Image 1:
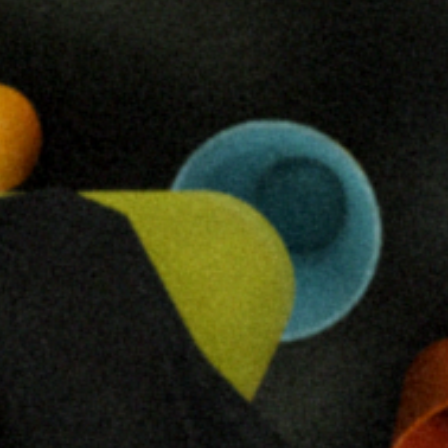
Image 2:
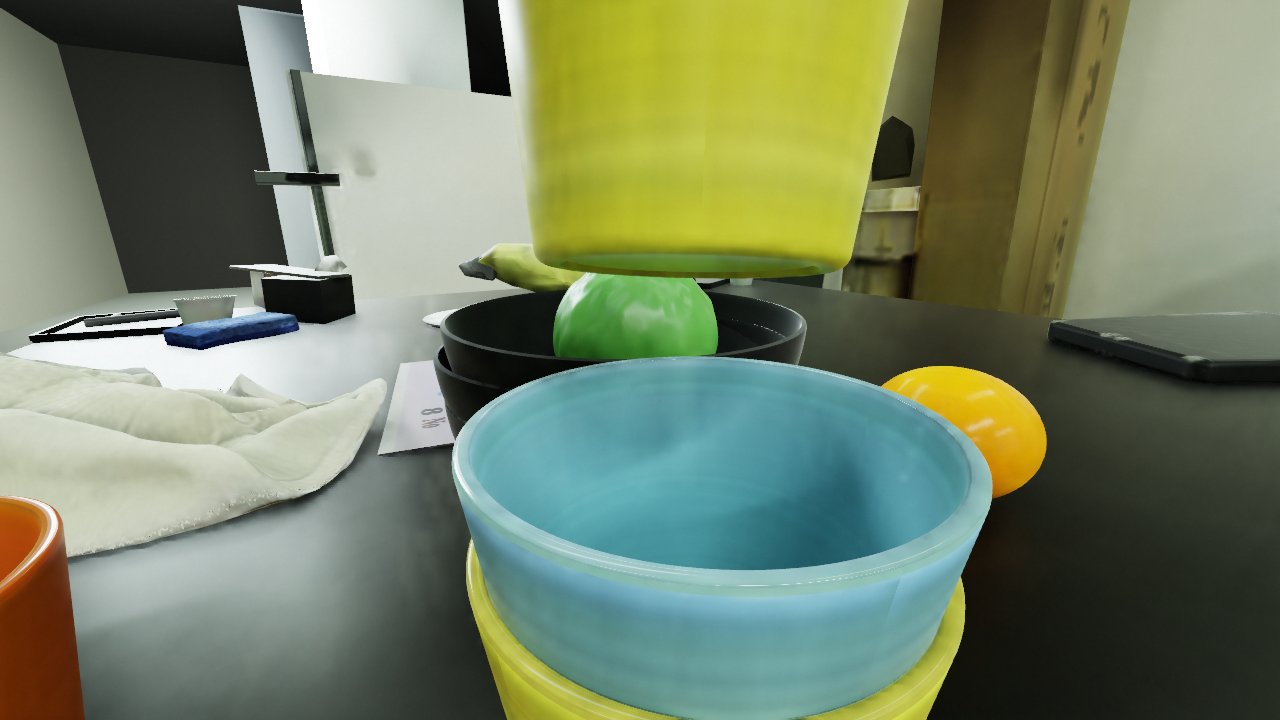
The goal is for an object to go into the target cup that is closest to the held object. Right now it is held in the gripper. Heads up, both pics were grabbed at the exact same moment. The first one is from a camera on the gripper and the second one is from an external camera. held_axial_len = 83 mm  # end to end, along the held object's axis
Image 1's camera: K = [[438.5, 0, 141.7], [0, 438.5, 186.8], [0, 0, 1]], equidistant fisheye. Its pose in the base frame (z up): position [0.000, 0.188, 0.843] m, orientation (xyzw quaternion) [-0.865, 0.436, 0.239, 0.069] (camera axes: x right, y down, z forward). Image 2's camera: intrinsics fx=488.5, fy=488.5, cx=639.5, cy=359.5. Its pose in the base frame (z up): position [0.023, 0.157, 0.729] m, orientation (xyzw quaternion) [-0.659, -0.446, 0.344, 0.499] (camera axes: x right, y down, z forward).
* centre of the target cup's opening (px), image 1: (267, 236)
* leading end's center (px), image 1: (211, 278)
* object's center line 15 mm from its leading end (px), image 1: (185, 294)
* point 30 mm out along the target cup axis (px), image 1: (244, 256)
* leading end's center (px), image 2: (687, 269)
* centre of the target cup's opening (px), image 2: (703, 418)
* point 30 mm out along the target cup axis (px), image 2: (708, 229)
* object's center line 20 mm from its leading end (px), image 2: (691, 156)
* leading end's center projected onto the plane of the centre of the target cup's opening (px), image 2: (685, 388)
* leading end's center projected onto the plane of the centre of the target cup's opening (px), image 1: (232, 260)
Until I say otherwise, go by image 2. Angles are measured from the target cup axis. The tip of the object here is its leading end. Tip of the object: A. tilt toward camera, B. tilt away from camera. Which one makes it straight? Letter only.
B
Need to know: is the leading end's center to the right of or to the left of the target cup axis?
left
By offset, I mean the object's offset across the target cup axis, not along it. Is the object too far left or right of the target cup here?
left
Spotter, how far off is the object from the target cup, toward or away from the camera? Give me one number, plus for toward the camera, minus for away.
-15 mm
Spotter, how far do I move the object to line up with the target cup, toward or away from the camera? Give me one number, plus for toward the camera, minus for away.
+15 mm
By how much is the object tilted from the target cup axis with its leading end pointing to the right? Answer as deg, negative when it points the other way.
-1
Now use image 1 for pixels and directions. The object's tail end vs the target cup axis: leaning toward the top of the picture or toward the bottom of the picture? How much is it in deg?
3 deg down
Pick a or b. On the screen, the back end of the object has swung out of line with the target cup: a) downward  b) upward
a
